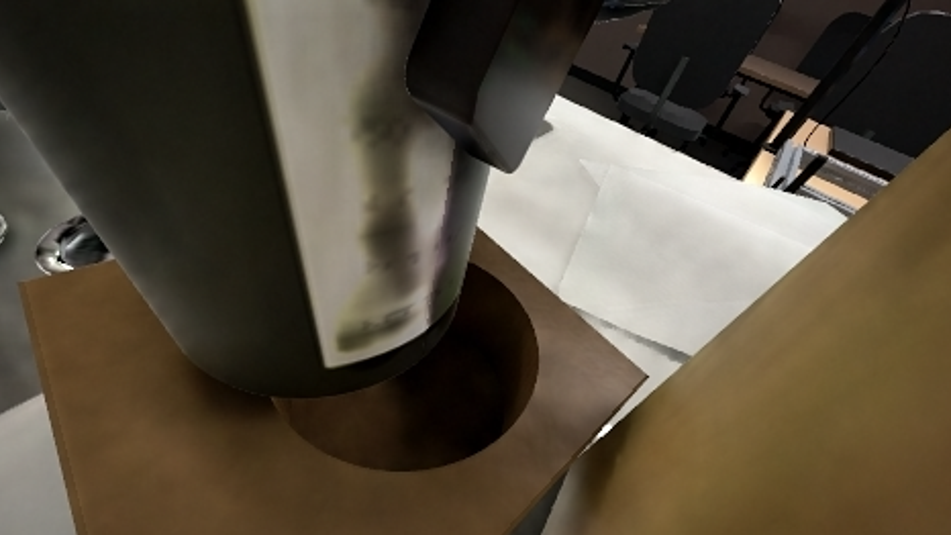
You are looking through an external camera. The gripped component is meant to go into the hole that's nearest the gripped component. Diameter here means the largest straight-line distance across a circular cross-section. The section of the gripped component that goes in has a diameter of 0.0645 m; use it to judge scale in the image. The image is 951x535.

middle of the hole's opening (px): (414, 332)
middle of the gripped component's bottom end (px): (332, 286)
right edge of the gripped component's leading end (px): (455, 286)
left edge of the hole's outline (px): (264, 336)
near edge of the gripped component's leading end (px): (320, 403)
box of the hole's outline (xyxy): [263, 247, 538, 471]
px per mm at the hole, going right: 4.1
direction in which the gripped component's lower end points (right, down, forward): [-0.22, 0.67, 0.71]
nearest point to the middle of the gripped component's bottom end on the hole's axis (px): (415, 328)
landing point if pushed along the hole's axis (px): (333, 291)

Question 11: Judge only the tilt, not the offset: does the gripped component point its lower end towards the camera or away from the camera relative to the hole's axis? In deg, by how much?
0°

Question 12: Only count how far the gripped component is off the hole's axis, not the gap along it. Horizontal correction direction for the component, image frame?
right

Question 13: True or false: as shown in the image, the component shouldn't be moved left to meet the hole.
True

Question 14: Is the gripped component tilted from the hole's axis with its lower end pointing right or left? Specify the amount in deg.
right, 1°

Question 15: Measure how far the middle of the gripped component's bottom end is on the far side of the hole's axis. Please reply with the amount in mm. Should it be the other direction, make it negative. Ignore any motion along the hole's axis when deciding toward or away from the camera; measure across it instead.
14

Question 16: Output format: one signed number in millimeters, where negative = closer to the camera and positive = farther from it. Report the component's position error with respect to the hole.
14
